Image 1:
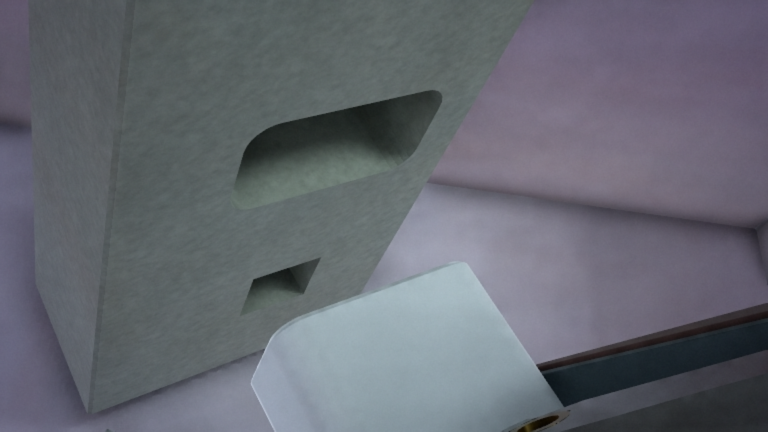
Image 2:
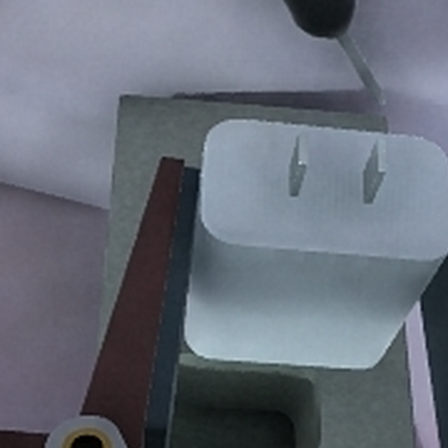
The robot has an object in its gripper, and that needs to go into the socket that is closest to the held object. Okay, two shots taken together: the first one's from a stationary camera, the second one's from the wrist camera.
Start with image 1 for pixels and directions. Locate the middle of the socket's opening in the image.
(339, 150)
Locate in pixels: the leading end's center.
(360, 319)
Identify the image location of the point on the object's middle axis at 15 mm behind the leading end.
(401, 388)
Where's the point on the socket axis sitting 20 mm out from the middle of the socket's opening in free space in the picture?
(389, 231)
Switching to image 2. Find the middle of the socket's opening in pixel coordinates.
(230, 405)
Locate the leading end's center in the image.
(285, 312)
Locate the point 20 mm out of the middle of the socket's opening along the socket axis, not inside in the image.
(239, 372)
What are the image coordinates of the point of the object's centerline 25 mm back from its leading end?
(304, 258)
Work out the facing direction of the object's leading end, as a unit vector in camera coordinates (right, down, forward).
[-0.14, 0.46, 0.88]
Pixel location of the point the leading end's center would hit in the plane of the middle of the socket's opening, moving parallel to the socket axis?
(266, 366)
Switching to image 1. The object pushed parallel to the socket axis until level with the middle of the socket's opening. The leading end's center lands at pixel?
(287, 191)
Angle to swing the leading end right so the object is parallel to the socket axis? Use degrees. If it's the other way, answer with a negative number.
1
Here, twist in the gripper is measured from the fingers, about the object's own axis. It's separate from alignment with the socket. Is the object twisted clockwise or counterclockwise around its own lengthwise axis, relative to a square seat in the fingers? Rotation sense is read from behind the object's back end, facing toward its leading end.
counterclockwise
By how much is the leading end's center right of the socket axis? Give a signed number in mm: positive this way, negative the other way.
-13
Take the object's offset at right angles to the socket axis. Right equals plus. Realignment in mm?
13 mm
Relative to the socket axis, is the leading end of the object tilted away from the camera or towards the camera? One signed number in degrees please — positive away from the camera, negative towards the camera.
1
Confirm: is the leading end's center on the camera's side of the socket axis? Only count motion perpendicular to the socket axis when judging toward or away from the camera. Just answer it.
no
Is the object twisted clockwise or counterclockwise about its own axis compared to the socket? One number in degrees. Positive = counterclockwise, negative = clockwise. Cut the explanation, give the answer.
-2
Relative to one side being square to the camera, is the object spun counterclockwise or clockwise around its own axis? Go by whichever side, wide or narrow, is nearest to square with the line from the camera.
clockwise
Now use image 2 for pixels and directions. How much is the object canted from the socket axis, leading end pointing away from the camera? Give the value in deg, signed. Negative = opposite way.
1
